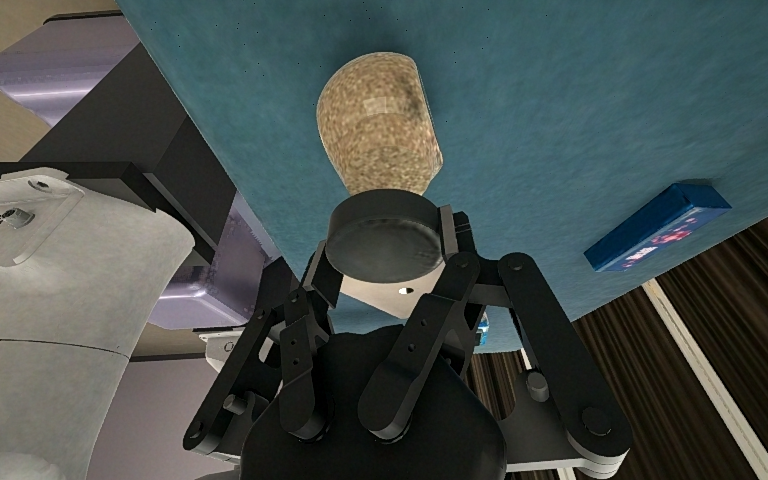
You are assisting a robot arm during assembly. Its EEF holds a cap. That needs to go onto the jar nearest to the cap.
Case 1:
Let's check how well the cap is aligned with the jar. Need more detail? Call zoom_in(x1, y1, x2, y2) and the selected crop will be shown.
zoom_in(290, 120, 470, 300)
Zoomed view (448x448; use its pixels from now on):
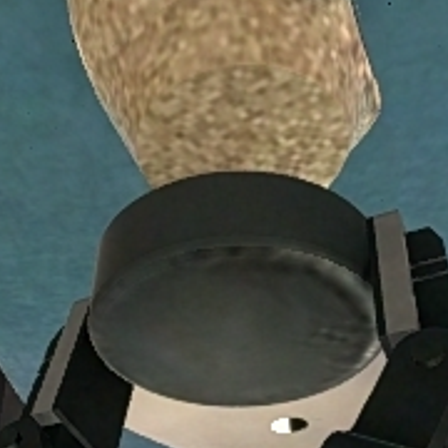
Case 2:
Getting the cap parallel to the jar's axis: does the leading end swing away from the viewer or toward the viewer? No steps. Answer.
Toward
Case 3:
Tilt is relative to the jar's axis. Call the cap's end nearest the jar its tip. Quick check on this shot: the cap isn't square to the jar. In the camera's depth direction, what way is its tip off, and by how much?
Away from the camera, 2.4°
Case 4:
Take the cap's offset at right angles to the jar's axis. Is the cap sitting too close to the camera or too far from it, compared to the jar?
Too far
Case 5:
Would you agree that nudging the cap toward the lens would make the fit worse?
No
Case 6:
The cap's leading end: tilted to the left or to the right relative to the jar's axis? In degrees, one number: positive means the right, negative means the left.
1.8
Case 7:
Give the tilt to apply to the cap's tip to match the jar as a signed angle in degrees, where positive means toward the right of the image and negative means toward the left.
-1.8°
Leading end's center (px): (238, 272)
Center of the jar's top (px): (242, 153)
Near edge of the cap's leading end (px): (231, 169)
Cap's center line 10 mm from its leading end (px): (239, 307)
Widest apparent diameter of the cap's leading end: 284 px
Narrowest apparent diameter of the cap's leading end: 176 px
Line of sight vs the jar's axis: 44.7 degrees
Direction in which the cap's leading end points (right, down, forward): [-0.01, -0.81, 0.58]
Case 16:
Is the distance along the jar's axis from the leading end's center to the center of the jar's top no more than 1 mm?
No
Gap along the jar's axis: 34 mm
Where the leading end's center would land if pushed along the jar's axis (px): (232, 166)
